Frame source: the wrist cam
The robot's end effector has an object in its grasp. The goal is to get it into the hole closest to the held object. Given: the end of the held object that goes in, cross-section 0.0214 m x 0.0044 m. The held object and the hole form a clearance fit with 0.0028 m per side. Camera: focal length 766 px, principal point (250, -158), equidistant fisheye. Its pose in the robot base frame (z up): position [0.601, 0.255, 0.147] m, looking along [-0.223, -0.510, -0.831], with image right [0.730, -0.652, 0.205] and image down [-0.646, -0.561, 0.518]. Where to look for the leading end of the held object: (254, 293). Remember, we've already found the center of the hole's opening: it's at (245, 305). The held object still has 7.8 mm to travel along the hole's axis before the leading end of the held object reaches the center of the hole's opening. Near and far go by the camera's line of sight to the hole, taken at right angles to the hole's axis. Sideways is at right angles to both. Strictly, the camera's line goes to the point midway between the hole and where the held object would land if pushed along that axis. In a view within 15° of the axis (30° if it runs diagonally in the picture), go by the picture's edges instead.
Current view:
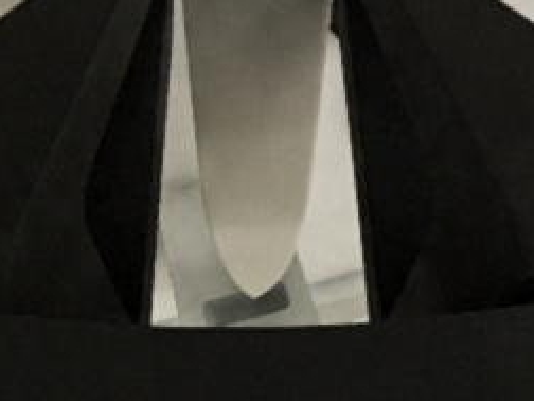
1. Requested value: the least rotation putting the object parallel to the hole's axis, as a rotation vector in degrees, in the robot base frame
[-2, 2, 10]
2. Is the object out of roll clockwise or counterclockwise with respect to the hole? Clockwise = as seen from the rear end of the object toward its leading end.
Clockwise
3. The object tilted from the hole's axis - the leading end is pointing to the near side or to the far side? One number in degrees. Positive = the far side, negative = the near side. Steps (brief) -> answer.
Leading end at (254, 293)
50 mm back along its center line: (255, 221)
If it were straight, that would be at (219, 220)
The difference has a component of 14.2 px to the near side
At about 3.42 px/mm, that's 14.2 / 3.42 = 4.2 mm
Its rear end leans asin(4.2 / 50) = 5° that way, so its leading end points to the far side
=> 5
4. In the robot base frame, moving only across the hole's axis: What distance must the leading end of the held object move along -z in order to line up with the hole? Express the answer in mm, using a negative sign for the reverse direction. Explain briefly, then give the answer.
Move right ≈ -4.0 mm, along [0.84, -0.51, -0.20]
Move to the far side ≈ 0.8 mm, along [-0.17, 0.10, -0.98]
z: -4.0 × -0.2 + 0.8 × -0.98 = 0.0 mm
=> 0.0
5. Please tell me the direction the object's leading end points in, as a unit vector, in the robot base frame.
[-0.66, -0.75, -0.05]
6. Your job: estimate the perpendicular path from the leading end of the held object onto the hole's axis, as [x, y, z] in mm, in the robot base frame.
[-3.5, 2.1, 0.0]
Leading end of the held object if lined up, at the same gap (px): (241, 296)
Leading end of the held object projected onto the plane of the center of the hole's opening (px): (258, 302)
